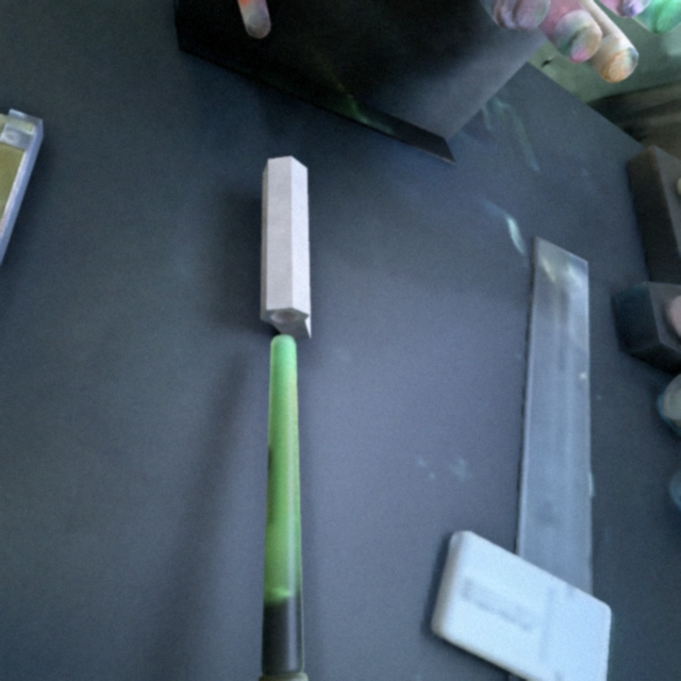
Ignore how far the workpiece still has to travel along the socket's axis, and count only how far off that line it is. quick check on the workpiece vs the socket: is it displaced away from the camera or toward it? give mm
away from the camera, 3.2 mm
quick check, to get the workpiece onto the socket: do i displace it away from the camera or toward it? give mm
toward the camera, 3.2 mm
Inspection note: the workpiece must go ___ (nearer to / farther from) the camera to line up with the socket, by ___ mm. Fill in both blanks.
Nearer to, 3.2 mm
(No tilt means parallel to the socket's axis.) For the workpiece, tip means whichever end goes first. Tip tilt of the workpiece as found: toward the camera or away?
As found, the tip is tilted 10° away from the camera.
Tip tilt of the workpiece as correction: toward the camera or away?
As correction, the tip should be tilted 10° toward the camera.
